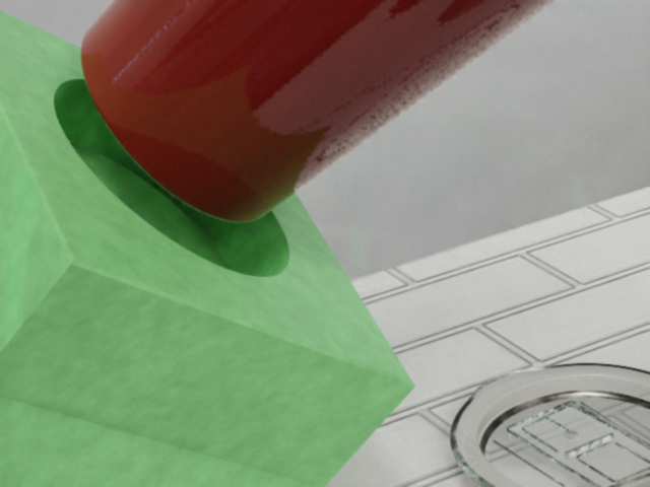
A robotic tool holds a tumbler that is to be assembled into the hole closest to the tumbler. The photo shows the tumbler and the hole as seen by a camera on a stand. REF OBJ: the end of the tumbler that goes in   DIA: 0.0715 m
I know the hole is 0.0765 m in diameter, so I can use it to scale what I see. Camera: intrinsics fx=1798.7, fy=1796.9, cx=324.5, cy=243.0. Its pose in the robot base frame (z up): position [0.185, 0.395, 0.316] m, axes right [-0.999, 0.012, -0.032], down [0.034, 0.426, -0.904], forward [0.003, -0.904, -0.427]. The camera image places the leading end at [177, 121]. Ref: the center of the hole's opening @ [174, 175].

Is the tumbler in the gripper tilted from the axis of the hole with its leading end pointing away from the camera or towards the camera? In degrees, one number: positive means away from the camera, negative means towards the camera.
8
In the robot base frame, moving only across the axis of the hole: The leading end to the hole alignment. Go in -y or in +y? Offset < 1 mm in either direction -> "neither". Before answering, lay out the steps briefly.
Move right ≈ 8.5 mm, along [-0.76, 0.19, -0.63]
Move away from the camera ≈ -14.2 mm, along [-0.14, -0.98, -0.13]
y: 8.5 × 0.19 + -14.2 × -0.98 = 15.5 mm
Answer: +y
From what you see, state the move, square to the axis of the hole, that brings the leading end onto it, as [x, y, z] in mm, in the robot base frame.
[-4.4, 15.6, -3.5]
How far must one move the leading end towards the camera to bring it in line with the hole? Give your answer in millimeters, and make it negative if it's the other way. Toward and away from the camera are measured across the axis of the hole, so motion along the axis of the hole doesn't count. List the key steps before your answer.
Leading end at [177, 121], hole at [174, 175]
Gap along the axis ≈ 7.3 mm
Pushed straight in, it lands at [161, 141]
Its miss has a component of 18.1 px away from the camera
Scale that way ≈ 1.27 px/mm
Offset = 18.1 / 1.27 = 14.3 mm
Answer: 14.3
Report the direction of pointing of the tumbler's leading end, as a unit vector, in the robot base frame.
[0.71, -0.16, -0.68]
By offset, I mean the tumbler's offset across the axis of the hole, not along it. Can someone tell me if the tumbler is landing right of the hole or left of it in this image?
It's landing left of it.
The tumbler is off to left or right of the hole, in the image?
Left
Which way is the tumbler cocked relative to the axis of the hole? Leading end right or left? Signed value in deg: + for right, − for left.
-8
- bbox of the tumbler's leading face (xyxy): [77, 21, 270, 225]
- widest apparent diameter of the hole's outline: 290 px
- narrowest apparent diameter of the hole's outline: 100 px
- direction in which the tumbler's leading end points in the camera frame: [-0.69, 0.57, 0.43]
